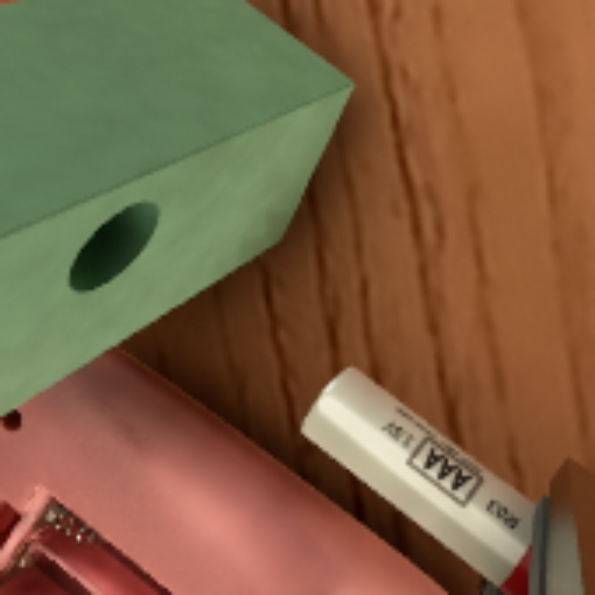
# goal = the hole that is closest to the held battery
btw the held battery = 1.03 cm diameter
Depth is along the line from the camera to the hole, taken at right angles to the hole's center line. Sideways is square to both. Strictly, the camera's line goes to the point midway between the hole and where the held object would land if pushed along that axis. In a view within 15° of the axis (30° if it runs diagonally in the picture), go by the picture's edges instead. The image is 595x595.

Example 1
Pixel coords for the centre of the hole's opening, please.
(115, 246)
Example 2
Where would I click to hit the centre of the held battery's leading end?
(326, 398)
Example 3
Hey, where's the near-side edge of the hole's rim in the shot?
(95, 231)
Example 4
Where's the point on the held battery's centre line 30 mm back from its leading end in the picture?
(516, 544)
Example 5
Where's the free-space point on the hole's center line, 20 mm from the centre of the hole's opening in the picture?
(231, 340)
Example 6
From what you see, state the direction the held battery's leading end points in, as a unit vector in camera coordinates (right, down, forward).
[-0.81, -0.56, 0.18]
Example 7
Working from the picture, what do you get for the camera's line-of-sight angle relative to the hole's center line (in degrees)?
66°
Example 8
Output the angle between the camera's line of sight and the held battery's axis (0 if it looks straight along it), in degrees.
78°
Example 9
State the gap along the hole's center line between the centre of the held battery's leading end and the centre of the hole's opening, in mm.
33.8 mm
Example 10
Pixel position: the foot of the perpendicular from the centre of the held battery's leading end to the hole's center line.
(314, 408)
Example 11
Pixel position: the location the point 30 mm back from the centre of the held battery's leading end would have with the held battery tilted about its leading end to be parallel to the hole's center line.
(512, 548)
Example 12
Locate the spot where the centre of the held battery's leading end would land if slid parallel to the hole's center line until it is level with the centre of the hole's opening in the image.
(132, 240)
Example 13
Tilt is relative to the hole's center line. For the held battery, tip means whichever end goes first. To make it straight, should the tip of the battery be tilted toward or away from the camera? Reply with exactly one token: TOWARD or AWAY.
TOWARD
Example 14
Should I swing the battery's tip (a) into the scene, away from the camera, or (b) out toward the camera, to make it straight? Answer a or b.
b
